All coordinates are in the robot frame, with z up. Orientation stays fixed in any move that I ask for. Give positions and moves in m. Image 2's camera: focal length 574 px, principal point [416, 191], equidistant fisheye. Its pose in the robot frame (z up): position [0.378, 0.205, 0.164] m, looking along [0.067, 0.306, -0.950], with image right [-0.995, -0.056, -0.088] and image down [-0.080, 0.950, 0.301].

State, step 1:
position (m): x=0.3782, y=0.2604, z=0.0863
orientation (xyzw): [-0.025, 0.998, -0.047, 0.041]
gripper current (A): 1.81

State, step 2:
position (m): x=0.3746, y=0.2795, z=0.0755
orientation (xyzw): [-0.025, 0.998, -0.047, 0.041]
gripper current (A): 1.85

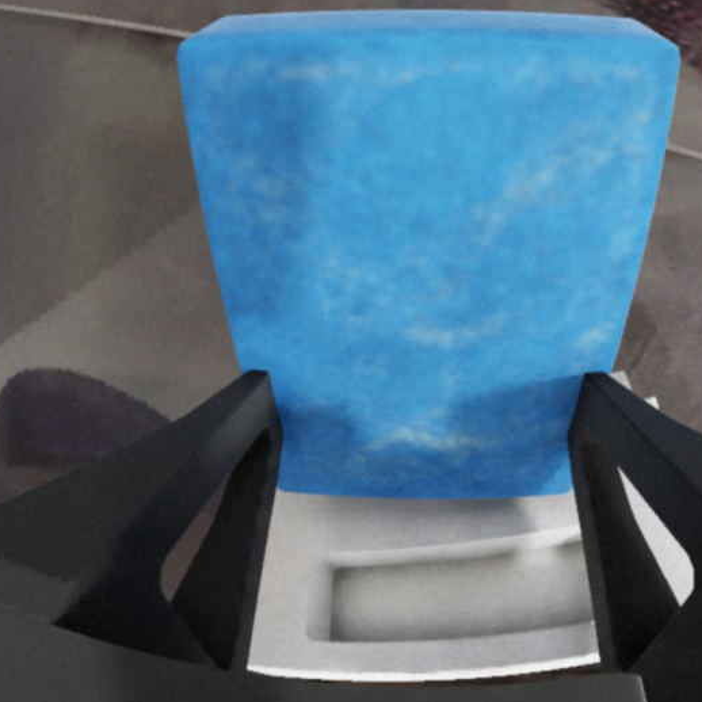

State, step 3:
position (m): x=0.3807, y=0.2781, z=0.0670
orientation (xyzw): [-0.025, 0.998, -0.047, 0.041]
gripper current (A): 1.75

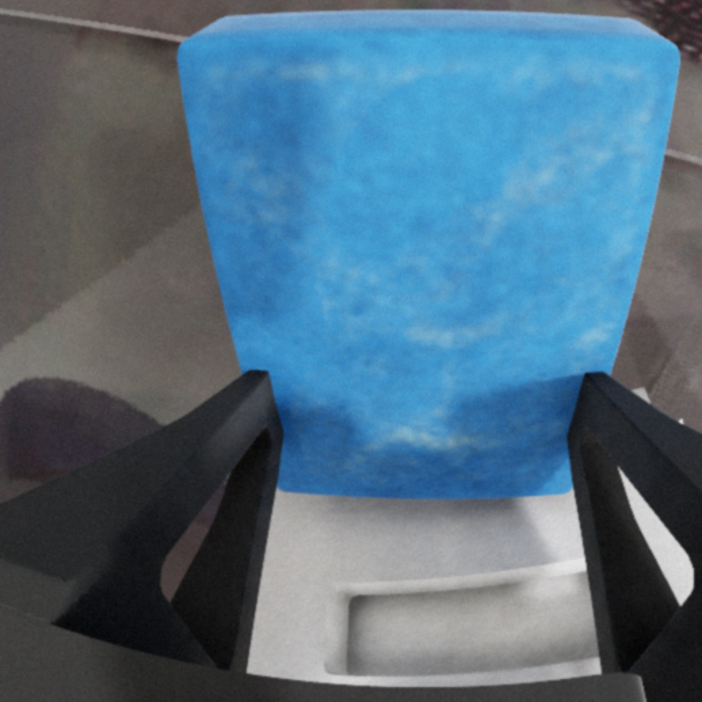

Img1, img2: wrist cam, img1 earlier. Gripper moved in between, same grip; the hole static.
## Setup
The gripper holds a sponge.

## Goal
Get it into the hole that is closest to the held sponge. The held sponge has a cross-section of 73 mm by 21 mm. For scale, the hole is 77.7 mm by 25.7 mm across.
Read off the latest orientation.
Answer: [-0.025, 0.998, -0.047, 0.041]

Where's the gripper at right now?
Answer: x=0.3807, y=0.2781, z=0.0670

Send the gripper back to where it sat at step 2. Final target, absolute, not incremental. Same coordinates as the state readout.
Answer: x=0.3746, y=0.2795, z=0.0755
